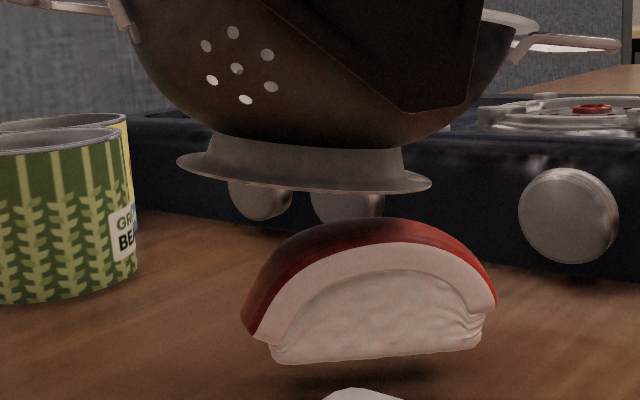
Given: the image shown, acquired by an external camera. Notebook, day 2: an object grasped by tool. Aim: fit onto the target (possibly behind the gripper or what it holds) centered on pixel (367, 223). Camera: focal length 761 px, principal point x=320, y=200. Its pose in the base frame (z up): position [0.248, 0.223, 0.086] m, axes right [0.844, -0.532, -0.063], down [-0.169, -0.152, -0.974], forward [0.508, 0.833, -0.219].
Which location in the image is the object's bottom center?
x=304, y=173
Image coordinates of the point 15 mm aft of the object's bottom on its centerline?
x=309, y=110
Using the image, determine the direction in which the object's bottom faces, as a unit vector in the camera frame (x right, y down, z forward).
[-0.09, 0.98, 0.18]
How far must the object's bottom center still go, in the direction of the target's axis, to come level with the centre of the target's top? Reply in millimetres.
12.1 mm
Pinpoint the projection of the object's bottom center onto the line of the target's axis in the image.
x=365, y=173
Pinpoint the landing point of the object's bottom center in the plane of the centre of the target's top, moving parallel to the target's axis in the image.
x=307, y=221
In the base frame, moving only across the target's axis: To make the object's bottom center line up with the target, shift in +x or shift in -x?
+x
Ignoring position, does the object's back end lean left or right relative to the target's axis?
right
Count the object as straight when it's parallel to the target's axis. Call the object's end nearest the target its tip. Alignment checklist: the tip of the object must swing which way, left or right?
right
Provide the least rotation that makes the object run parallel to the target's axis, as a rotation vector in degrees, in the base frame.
[-2, -9, 0]
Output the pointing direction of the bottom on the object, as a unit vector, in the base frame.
[-0.15, 0.04, -0.99]
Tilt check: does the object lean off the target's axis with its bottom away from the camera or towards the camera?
towards
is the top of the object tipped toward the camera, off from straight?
no
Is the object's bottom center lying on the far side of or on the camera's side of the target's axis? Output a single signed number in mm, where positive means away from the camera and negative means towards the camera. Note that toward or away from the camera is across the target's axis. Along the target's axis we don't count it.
5.1
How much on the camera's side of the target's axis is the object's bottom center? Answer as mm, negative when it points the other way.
-5.1
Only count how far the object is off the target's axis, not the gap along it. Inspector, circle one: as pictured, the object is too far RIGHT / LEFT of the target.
Left
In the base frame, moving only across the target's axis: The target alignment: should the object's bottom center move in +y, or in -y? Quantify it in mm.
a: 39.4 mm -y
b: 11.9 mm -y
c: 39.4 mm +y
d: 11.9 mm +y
b
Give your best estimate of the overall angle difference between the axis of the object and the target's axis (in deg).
8.9
